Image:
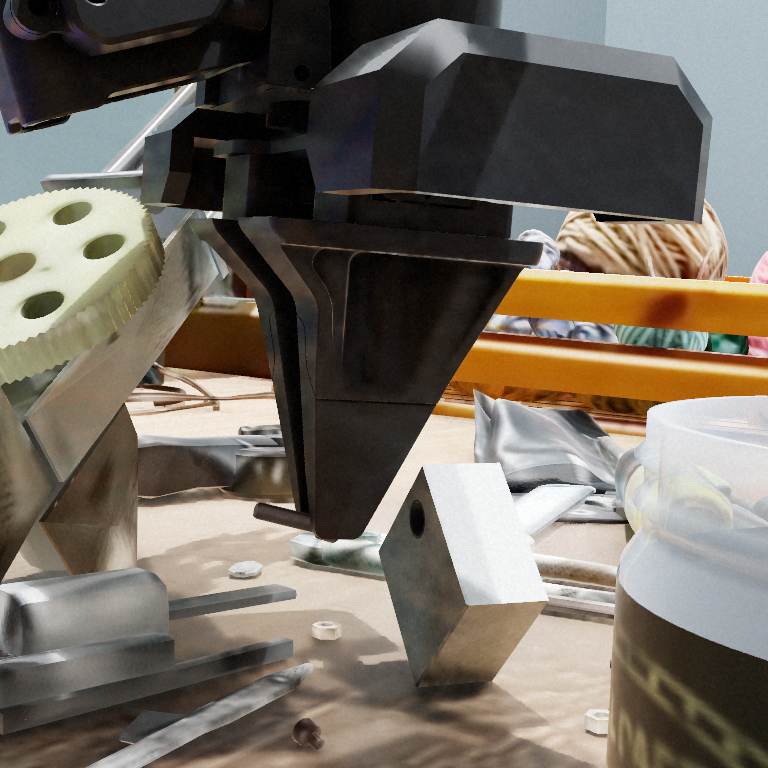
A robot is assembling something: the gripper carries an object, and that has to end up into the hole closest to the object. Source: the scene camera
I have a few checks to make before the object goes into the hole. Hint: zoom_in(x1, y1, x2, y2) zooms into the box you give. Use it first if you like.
zoom_in(200, 400, 490, 690)
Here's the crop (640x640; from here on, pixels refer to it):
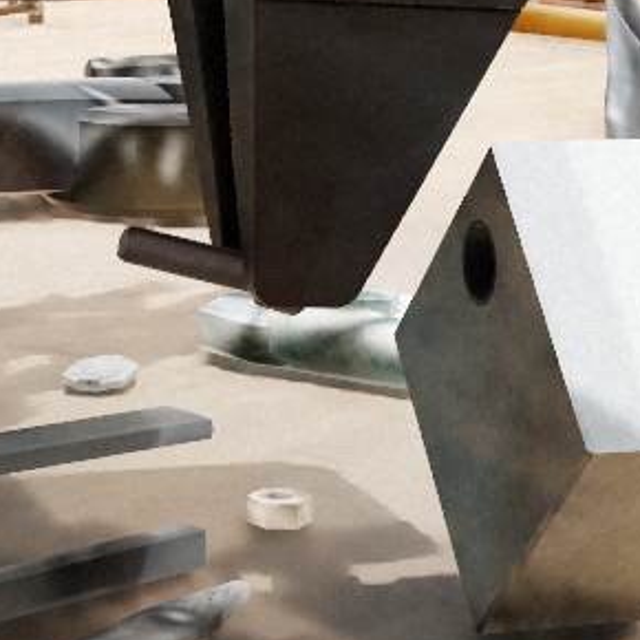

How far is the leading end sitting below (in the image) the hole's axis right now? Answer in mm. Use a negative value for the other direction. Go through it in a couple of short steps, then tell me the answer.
Leading end at (304, 286), hole at (479, 263)
Gap along the axis ≈ 19.6 mm
Pushed straight in, it lands at (478, 279)
Its miss has a component of 16.3 px down in the image
Scale that way ≈ 9.46 px/mm
Offset = 16.3 / 9.46 = 1.7 mm
Final answer: 1.7

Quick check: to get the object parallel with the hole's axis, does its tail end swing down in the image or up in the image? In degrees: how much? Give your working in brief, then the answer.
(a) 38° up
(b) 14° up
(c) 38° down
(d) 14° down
Leading end at (304, 286)
20 mm back along its center line: (124, 243)
If it were straight, that would be at (119, 293)
The difference has a component of 49.7 px up in the image
At about 9.9 px/mm, that's 49.7 / 9.9 = 5.0 mm
Its tail end leans asin(5.0 / 20) = 14° that way, so its leading end points down in the image
Final answer: d

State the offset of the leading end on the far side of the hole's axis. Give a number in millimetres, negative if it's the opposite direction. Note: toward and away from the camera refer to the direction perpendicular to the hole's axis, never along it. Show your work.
Leading end at (304, 286), hole at (479, 263)
Gap along the axis ≈ 19.6 mm
Pushed straight in, it lands at (478, 279)
Its miss has a component of 1.3 px away from the camera
Scale that way ≈ 3.69 px/mm
Offset = 1.3 / 3.69 = 0.4 mm
Final answer: 0.4

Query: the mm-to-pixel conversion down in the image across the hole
9.5

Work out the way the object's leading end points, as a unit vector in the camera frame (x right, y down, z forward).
[0.91, 0.25, 0.34]

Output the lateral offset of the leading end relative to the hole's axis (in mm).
1.8 mm
